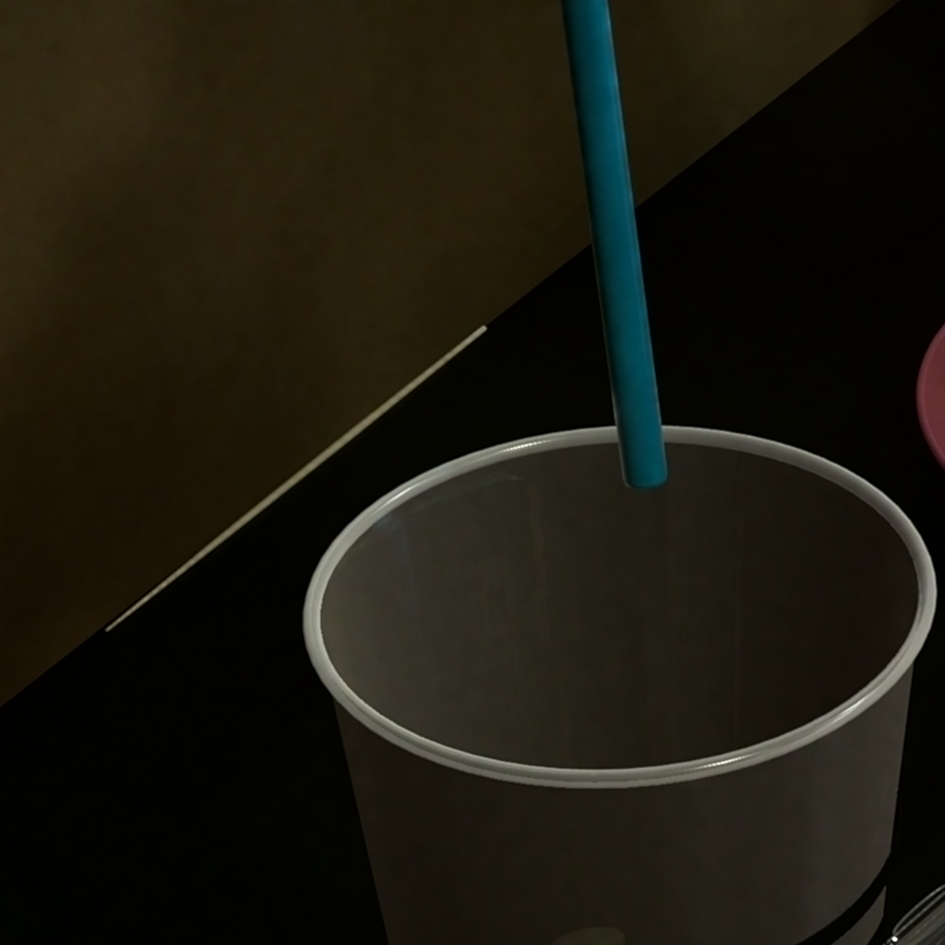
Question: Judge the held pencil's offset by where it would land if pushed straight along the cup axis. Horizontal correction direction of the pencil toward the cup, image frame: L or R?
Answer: L

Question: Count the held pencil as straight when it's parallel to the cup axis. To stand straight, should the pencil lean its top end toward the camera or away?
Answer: toward

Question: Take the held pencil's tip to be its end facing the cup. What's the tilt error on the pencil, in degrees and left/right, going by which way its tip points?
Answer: 3.6° right

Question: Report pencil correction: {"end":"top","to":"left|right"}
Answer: {"end":"top","to":"right"}

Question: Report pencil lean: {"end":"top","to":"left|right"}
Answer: {"end":"top","to":"left"}

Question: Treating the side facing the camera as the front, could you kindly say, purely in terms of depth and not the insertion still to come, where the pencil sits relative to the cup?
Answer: Behind it
